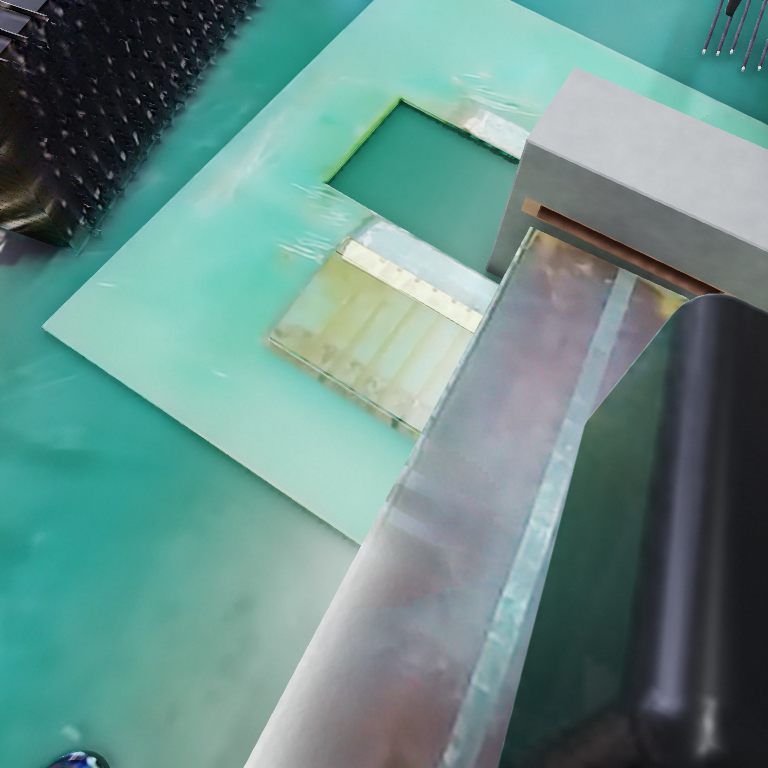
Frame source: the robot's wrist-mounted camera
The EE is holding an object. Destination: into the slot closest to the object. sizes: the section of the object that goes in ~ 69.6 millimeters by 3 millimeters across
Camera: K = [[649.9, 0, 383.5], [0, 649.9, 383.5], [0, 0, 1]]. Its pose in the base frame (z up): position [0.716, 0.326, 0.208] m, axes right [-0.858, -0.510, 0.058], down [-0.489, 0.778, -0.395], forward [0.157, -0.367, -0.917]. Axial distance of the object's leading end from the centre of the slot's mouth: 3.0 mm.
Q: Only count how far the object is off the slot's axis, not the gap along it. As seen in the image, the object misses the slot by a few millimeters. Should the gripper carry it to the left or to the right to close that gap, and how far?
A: To the right, 2.4 mm
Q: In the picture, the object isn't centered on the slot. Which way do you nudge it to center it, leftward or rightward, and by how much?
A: Rightward, 2.4 mm
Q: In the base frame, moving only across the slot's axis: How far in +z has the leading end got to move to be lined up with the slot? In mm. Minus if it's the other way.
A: 6.6
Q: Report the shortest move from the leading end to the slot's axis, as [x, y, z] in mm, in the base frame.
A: [-2.0, 0.0, 6.6]
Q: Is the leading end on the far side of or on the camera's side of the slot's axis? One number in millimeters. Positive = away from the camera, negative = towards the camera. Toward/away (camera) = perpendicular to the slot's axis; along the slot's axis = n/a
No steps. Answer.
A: 6.4
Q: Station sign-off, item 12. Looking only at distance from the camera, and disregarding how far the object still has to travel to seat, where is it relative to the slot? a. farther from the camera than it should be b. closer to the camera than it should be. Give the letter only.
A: a
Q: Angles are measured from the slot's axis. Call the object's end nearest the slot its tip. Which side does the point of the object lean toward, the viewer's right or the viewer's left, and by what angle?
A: The viewer's left, 5°
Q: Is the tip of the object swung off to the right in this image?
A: No.
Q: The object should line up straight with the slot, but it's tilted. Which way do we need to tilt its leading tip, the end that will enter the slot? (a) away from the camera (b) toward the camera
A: b
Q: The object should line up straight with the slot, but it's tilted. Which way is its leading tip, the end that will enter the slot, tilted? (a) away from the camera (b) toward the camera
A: a
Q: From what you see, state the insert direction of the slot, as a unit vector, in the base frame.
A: [0.00, -1.00, 0.00]
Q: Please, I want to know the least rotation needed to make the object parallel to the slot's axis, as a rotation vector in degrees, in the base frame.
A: [-12, 0, -4]
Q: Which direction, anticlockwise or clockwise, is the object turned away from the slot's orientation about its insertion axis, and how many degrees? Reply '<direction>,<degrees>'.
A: clockwise,3
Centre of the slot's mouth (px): (626, 253)
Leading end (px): (612, 266)
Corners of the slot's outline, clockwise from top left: (540, 205), (724, 292), (715, 302), (536, 216)
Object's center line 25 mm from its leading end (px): (596, 308)
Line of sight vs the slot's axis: 49 deg
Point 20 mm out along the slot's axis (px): (606, 291)
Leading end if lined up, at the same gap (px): (623, 258)
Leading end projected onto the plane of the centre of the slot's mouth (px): (615, 260)
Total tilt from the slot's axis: 12 deg
